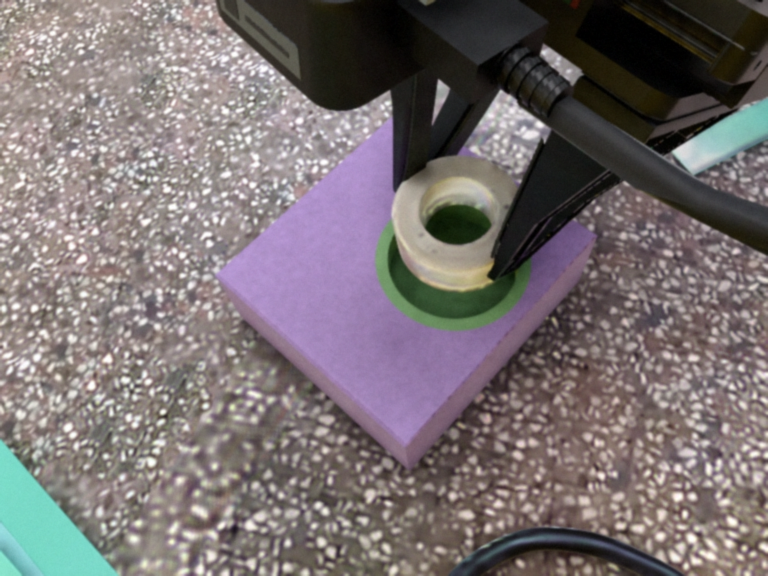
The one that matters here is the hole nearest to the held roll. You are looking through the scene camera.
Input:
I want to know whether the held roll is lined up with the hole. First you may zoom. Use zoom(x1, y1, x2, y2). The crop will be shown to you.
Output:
zoom(310, 90, 580, 360)
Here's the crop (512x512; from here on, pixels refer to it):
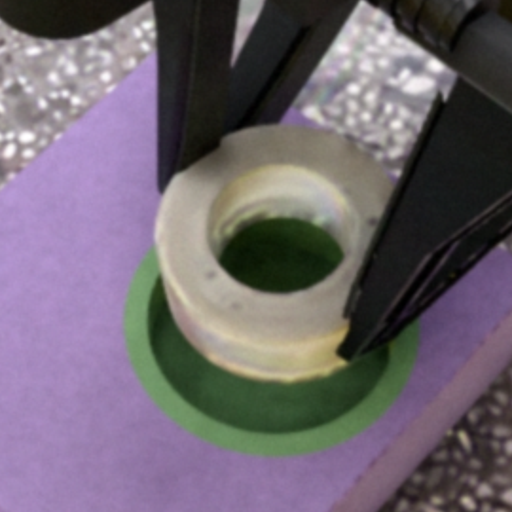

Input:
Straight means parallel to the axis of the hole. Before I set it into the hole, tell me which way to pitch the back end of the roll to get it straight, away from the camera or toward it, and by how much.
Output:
Away from the camera by 3°

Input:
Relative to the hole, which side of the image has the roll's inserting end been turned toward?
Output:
Right

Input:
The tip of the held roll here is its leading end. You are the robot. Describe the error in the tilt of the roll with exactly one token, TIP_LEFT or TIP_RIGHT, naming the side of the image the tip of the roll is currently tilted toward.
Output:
TIP_RIGHT

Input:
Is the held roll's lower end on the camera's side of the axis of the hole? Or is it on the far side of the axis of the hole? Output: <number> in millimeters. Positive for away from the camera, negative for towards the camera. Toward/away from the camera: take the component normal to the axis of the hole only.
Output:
7
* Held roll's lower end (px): [282, 277]
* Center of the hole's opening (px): [270, 319]
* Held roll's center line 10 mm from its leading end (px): [280, 250]
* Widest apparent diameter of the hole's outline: 249 px
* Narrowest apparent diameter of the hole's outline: 218 px
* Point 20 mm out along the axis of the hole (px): [272, 261]
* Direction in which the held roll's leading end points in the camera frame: [0.12, 0.40, 0.91]
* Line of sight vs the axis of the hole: 29°
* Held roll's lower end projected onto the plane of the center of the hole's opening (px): [281, 285]
